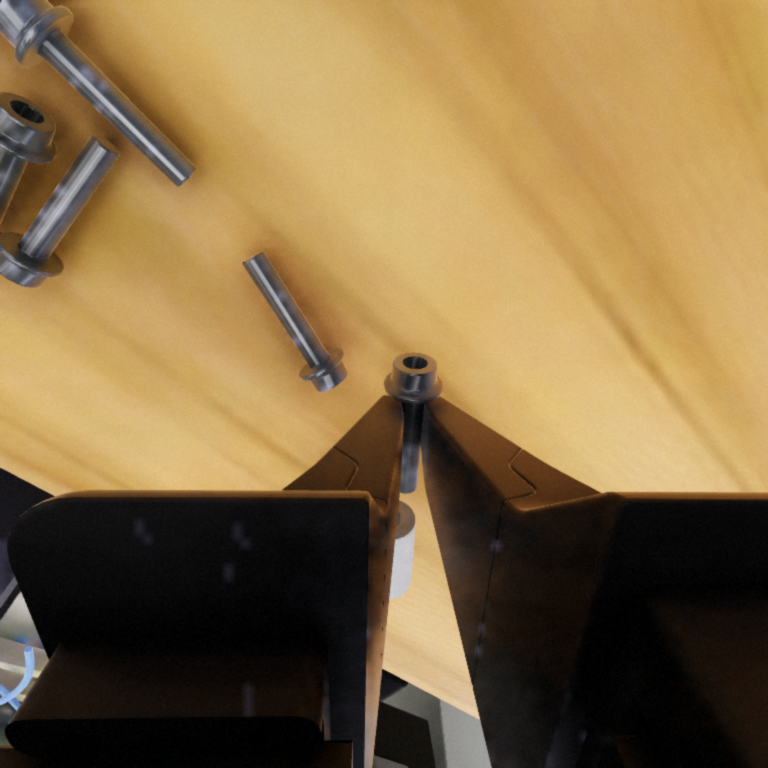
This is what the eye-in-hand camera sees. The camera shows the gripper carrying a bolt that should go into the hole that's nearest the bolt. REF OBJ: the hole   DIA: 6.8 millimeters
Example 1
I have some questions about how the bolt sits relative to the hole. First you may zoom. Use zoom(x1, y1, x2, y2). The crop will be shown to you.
zoom(310, 370, 520, 580)
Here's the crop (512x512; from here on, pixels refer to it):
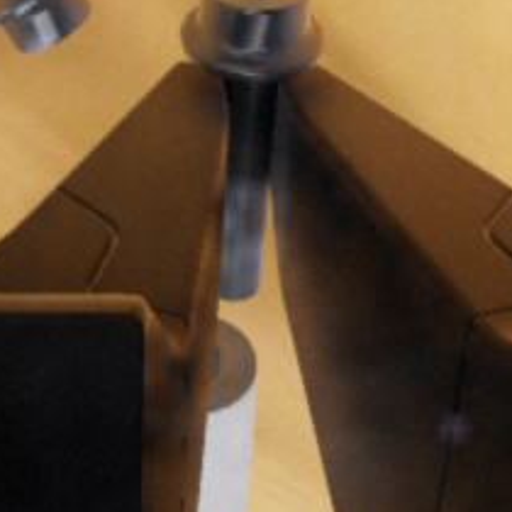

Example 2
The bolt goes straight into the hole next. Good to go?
No. Move the bolt 4 mm left and 2 mm toward the camera. Then push it straight in.
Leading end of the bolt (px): (233, 283)
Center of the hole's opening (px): (191, 361)
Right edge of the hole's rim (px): (223, 363)
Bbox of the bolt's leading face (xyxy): [205, 263, 260, 304]
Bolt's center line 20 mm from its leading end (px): (244, 131)
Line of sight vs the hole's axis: 42 deg
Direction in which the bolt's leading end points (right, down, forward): [-0.03, 0.84, 0.54]
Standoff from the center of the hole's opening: 10 mm
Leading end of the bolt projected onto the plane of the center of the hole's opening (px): (229, 350)
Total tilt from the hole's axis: 1 deg
